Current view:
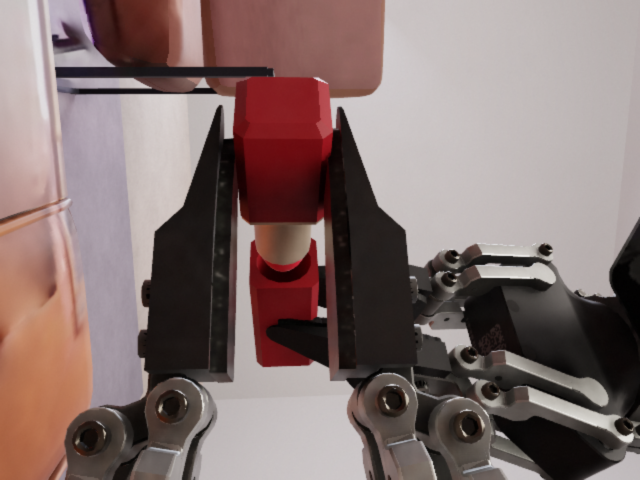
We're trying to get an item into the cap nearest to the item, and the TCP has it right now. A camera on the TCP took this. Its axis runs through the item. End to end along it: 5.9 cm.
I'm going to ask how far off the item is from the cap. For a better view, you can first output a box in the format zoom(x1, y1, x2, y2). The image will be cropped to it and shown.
zoom(180, 170, 410, 400)
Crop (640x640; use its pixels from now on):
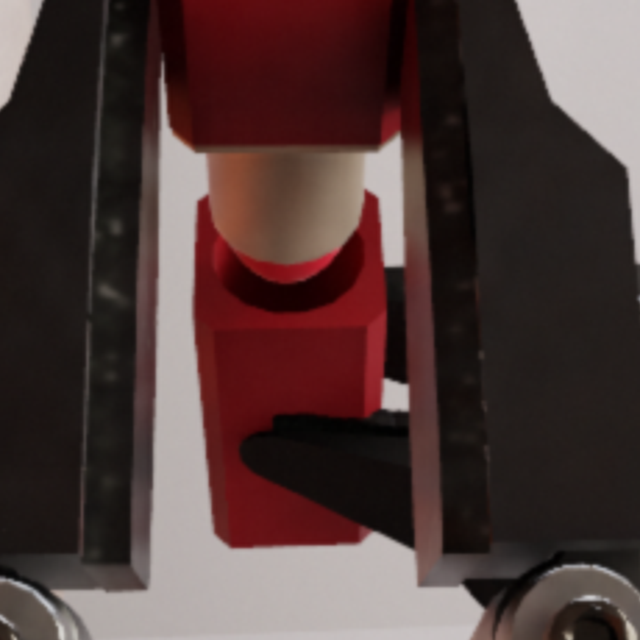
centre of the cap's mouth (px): (289, 254)
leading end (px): (286, 256)
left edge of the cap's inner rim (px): (212, 256)
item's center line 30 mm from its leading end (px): (286, 64)
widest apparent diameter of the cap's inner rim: 153 px
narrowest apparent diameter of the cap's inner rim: 114 px
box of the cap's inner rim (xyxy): [213, 198, 364, 313]
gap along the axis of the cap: 4 mm
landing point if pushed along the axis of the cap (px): (287, 279)
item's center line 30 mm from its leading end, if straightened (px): (281, 44)
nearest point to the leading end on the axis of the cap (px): (288, 231)

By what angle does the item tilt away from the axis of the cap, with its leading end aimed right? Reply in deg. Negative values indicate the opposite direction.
-1

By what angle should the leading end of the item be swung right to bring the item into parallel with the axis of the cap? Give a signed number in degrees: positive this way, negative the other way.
1

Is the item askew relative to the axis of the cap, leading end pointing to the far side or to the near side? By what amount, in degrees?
far side, 5 degrees

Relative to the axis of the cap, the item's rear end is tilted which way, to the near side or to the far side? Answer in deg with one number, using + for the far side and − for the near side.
-5

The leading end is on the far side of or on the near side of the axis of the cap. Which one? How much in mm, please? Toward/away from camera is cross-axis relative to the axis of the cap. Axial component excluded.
near side, 4 mm

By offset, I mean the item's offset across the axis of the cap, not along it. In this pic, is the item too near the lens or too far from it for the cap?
Too near
